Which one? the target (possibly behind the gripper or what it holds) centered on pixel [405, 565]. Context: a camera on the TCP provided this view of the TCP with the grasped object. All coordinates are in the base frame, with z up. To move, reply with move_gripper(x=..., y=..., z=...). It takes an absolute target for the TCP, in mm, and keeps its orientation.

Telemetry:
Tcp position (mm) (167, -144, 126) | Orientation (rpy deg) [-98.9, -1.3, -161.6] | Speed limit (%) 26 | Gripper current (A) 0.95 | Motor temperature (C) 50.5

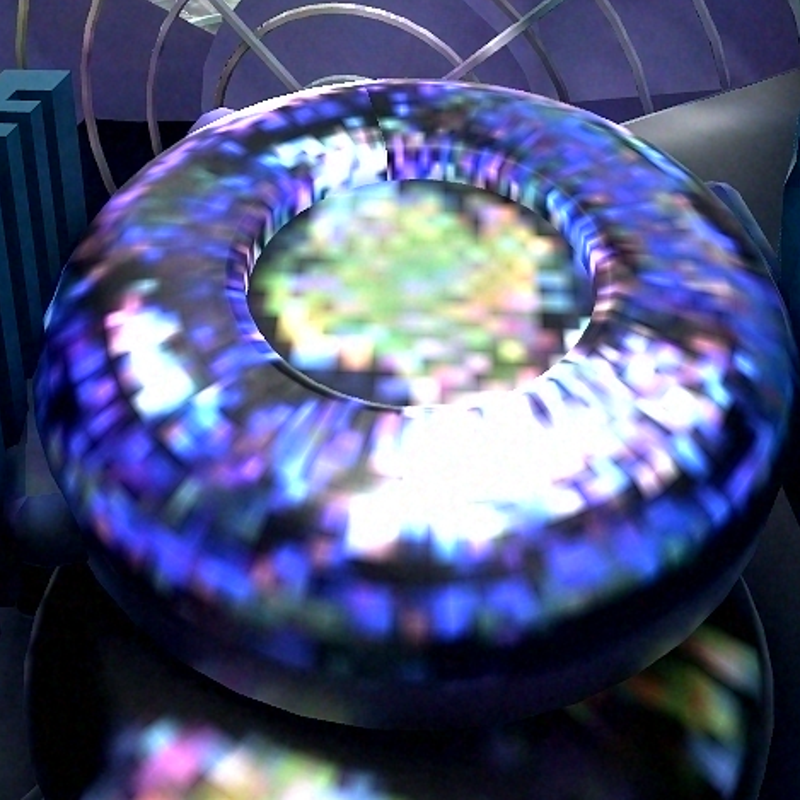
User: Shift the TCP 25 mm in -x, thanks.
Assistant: move_gripper(x=142, y=-144, z=126)
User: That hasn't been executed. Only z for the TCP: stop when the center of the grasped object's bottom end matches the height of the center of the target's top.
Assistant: move_gripper(x=167, y=-144, z=121)
